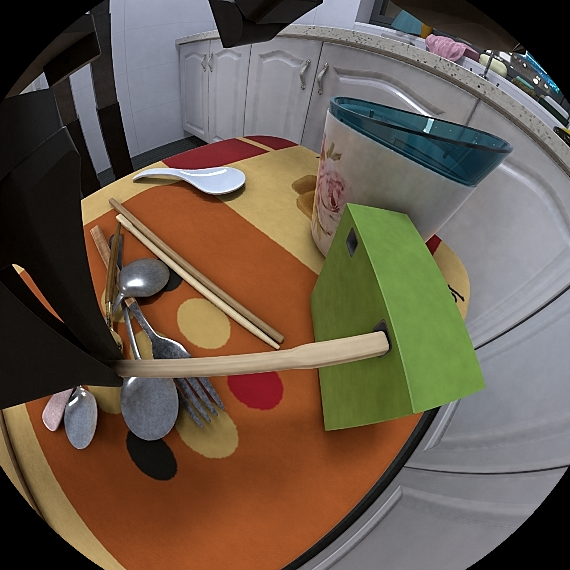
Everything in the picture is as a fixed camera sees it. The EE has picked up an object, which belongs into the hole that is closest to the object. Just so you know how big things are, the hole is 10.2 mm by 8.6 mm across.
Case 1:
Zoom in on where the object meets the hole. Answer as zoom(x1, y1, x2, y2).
zoom(300, 290, 410, 400)
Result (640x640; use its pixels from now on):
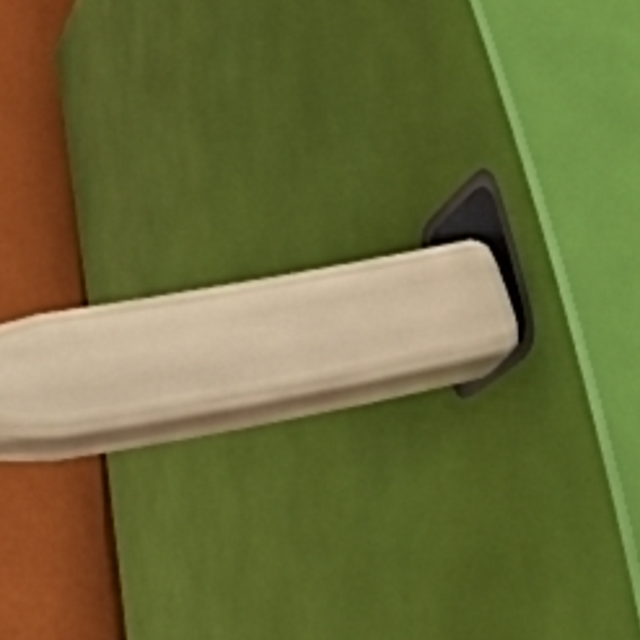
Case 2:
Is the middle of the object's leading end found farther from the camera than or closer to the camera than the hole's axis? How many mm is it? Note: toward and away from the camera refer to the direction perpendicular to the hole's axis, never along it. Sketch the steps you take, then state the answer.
Leading end at [494, 305], hole at [474, 285]
Gap along the axis ≈ 0.8 mm
Pushed straight in, it lands at [505, 304]
Its miss has a component of 30.6 px closer to the camera
Scale that way ≈ 9.15 px/mm
Offset = 30.6 / 9.15 = 3.3 mm
=> 3.3 mm closer
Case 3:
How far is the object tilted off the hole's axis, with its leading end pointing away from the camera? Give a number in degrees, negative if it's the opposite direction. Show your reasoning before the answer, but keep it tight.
If it were straight, the object would be seen about 57° from end-on
It's seen about 64° from end-on
Its rear end leans 64 - 57 = 7° farther from the camera, so its leading end points closer to the camera
=> -7
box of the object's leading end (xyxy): [460, 228, 531, 379]
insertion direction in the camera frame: [0.99, 0.04, 0.14]
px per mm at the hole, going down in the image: 16.8
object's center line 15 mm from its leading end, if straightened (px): [255, 319]
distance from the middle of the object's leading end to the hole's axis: 3.6 mm
